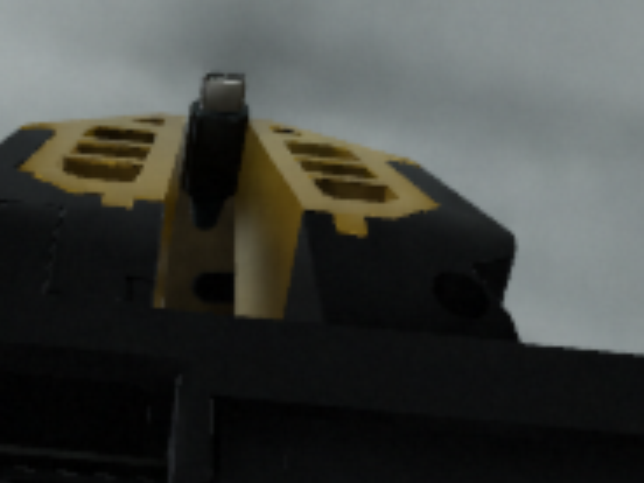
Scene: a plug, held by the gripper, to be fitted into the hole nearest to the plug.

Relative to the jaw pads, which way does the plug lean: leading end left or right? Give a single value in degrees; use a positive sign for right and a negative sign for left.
0.1

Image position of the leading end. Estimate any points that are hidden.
[204, 221]

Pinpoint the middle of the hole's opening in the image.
[225, 287]

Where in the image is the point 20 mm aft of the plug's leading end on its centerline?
[216, 139]

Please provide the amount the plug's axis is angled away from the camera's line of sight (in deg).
46.8

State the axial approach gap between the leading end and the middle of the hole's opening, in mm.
12.5

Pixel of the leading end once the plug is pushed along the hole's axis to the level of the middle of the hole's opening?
[197, 271]

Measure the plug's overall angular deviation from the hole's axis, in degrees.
1.6
